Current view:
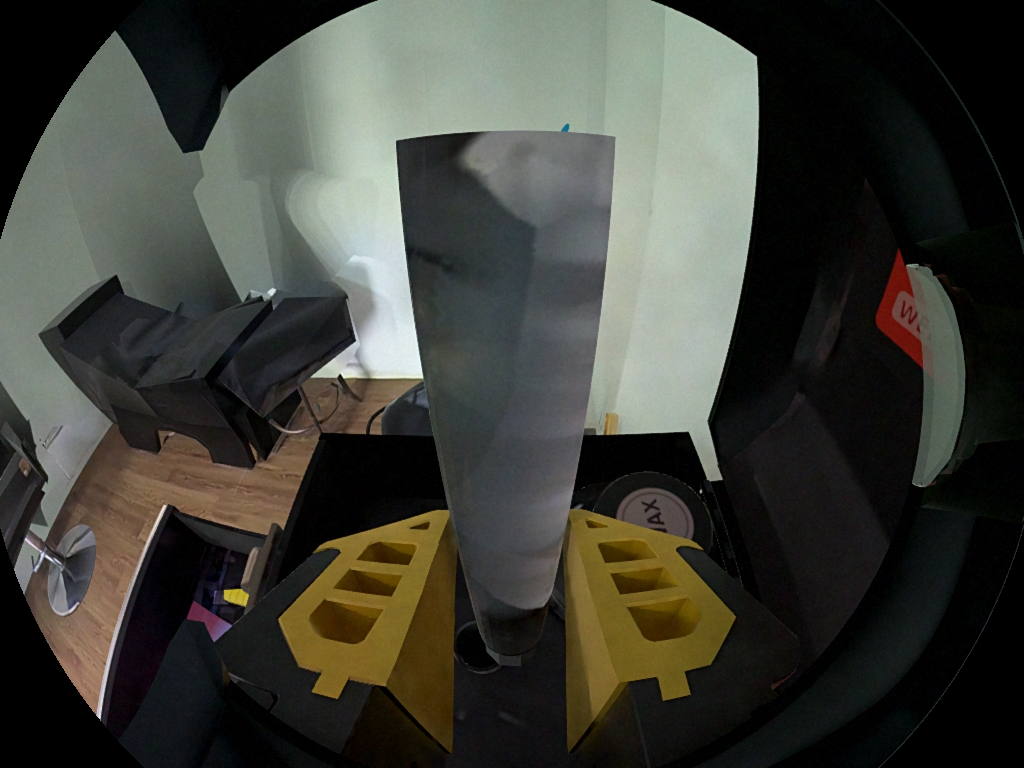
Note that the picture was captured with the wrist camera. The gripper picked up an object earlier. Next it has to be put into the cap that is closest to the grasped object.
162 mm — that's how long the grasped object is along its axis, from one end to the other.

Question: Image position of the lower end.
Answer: [511, 644]
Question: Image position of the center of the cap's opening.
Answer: [479, 645]
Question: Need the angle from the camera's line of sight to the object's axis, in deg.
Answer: 21.6
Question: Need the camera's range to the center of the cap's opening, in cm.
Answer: 18.1 cm
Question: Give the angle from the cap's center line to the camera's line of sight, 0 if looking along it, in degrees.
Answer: 9.3
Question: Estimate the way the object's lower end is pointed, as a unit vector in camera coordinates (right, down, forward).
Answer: [0.01, 0.89, 0.46]
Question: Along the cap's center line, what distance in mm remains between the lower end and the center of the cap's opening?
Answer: Unclear from nearly end-on: probably 11 to 30 mm. A look from the side would settle it.
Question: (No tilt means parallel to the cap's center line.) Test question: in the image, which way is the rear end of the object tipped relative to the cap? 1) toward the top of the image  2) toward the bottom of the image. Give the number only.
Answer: 1
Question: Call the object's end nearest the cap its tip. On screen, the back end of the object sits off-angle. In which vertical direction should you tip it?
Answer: Down
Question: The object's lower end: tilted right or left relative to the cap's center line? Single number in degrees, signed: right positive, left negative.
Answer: -0.4
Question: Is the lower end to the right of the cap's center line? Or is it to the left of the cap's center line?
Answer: right
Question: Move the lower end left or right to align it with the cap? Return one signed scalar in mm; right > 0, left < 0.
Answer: -14.7
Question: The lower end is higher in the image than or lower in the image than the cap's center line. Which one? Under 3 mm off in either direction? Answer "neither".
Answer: neither
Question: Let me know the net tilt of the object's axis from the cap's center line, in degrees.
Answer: 13.8
